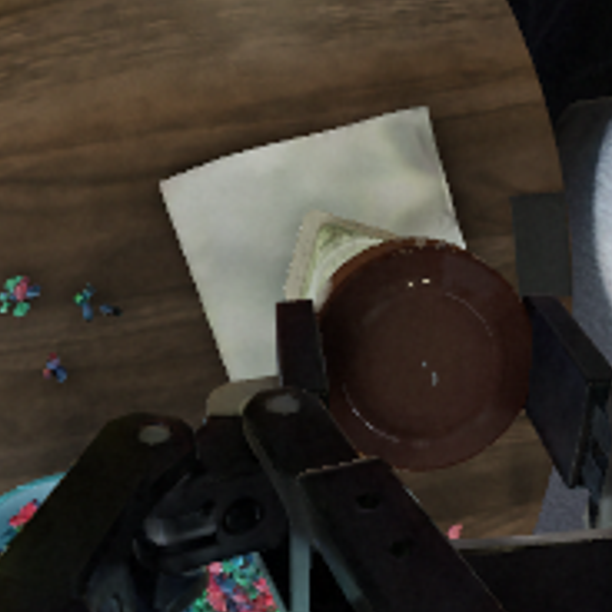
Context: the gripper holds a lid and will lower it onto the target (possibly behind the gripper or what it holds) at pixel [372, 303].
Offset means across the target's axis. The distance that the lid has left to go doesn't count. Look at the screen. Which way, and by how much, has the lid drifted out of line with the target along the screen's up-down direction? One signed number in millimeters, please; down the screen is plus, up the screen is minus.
-8.7 mm

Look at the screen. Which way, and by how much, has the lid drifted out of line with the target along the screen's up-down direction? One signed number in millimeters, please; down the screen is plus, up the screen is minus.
-8.7 mm

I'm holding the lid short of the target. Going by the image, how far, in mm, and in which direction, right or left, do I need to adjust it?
7.1 mm, right
